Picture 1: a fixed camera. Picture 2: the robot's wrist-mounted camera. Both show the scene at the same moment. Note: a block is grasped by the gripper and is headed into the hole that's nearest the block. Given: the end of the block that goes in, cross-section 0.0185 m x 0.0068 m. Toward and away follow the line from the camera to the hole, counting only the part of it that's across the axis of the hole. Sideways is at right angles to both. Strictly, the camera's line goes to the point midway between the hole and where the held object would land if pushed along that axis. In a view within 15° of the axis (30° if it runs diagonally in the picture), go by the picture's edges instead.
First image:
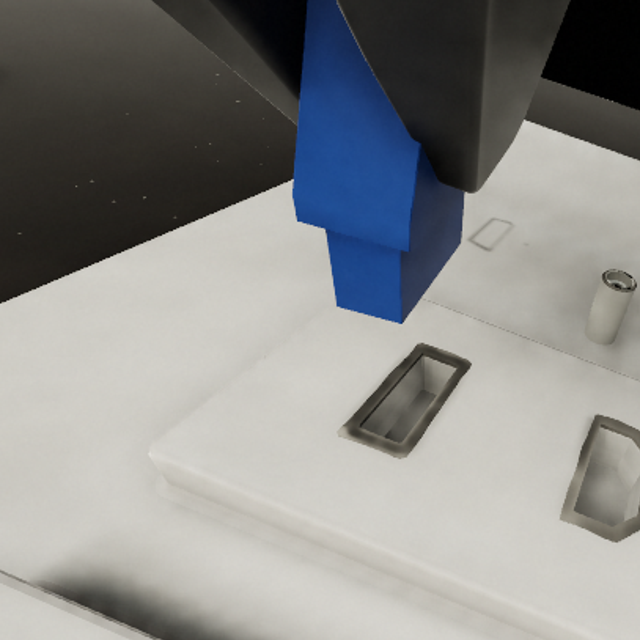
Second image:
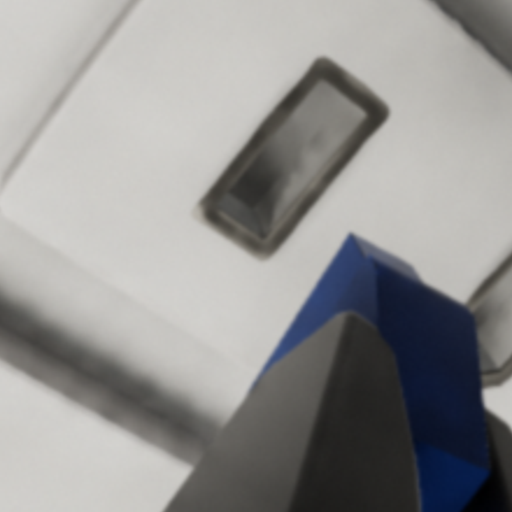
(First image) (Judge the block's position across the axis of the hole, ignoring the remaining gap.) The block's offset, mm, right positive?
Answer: -1 mm
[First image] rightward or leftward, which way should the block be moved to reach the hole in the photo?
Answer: rightward
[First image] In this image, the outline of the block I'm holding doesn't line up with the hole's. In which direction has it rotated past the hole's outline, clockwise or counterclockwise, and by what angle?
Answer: Counterclockwise, 8°.
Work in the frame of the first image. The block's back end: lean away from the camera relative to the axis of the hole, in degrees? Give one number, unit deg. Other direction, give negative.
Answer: 1
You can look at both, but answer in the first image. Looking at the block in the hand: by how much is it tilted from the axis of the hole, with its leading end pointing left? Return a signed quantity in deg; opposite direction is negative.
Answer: 0
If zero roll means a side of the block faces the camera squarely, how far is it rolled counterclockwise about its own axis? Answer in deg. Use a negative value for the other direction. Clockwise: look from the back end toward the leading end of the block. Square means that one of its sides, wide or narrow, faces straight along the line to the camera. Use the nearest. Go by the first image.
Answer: -24
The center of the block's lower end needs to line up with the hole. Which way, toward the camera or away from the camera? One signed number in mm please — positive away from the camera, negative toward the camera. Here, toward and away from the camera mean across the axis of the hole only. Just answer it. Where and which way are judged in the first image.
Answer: 7
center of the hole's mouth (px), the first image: [412, 393]
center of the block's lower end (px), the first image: [407, 270]
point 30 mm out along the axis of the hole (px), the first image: [412, 238]
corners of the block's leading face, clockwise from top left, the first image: [411, 228], [461, 242], [402, 324], [336, 306]
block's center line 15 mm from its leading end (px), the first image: [404, 137]
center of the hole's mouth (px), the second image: [291, 161]
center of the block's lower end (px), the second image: [327, 331]
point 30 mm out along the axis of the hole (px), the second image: [346, 266]
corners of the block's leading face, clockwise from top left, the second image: [350, 231], [412, 265], [306, 423], [244, 396]
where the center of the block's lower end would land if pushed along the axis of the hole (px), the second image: [277, 214]
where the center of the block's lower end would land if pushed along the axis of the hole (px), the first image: [408, 425]
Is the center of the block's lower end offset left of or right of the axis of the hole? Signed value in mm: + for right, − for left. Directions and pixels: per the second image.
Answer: -4
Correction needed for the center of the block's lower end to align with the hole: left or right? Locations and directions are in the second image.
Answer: right
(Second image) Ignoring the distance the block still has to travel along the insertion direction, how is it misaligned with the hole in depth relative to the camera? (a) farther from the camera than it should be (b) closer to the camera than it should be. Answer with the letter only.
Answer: a
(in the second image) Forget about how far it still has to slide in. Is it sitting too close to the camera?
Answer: No
